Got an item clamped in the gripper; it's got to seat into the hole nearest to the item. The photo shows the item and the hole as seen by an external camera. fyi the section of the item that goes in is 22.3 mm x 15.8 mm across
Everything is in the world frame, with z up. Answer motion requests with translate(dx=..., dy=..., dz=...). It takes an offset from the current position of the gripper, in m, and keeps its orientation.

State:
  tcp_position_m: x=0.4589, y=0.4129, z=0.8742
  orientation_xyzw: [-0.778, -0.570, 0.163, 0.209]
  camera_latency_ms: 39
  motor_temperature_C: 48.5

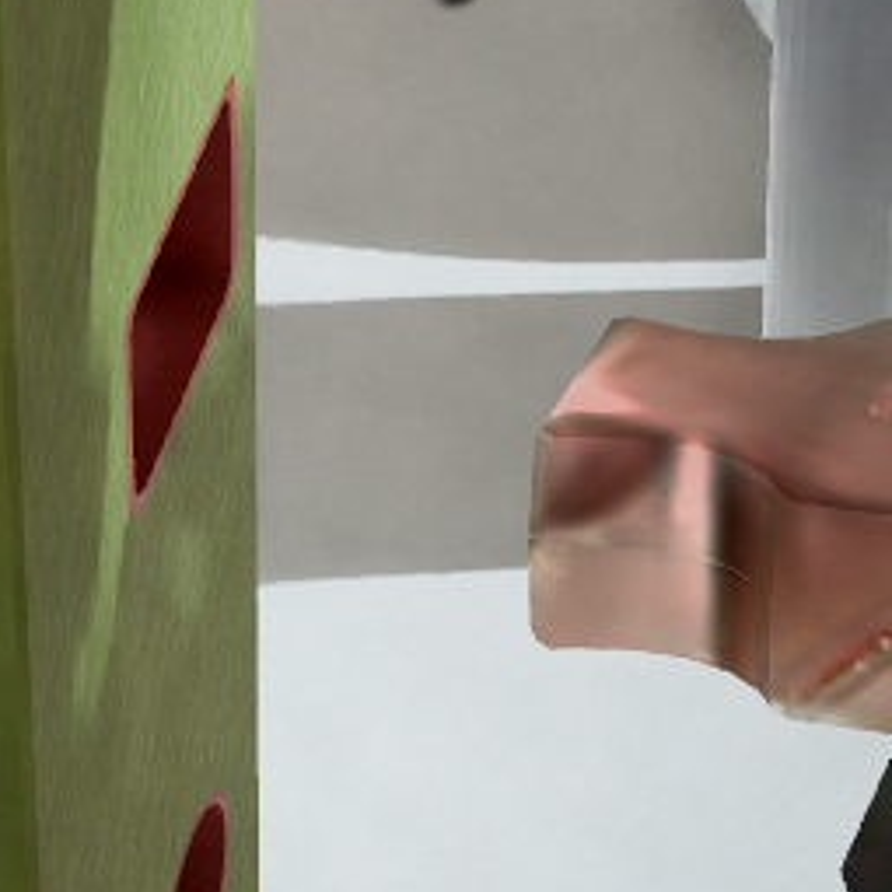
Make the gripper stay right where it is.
translate(dx=0.0000, dy=0.0000, dz=0.0000)
